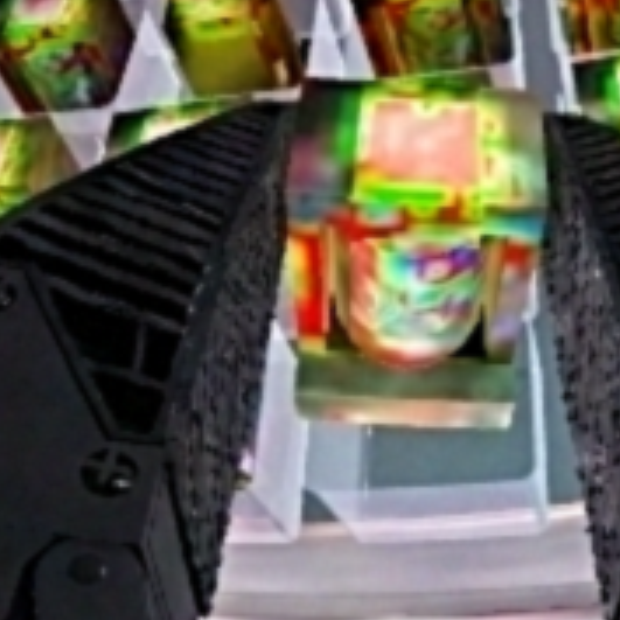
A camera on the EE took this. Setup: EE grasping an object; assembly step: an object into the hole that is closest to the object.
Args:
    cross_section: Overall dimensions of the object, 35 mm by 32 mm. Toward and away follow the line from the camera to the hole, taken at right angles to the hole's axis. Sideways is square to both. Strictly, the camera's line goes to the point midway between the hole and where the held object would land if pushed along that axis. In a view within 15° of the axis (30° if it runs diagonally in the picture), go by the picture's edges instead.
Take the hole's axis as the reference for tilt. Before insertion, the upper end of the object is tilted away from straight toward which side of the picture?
Right
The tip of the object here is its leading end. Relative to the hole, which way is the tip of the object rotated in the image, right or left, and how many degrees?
Left, 13 degrees
